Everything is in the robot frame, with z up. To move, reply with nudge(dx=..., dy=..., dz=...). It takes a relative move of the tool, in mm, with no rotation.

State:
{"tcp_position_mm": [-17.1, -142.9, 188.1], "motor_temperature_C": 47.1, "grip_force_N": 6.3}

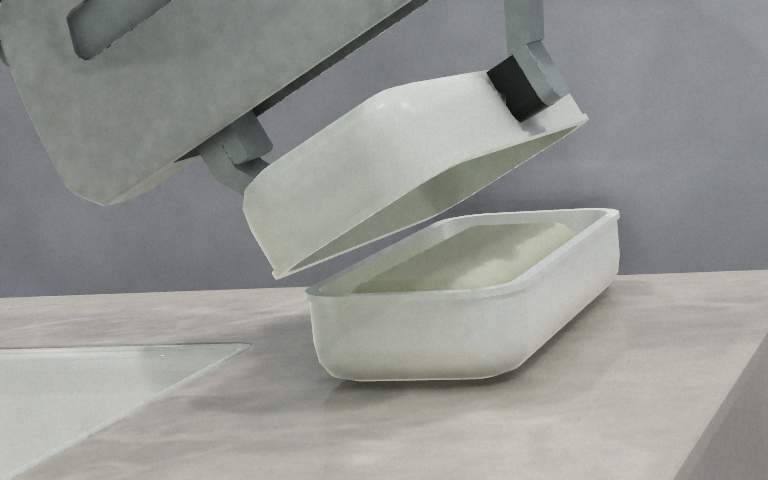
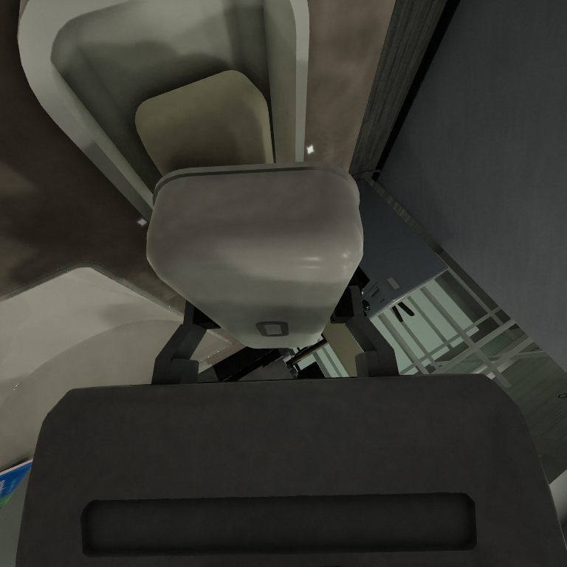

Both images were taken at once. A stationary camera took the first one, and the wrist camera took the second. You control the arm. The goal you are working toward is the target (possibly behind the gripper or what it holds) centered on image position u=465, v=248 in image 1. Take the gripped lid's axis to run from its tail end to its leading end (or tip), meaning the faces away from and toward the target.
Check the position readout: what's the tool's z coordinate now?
188.1 mm

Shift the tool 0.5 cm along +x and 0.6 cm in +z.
nudge(dx=5.0, dy=0.0, dz=6.0)
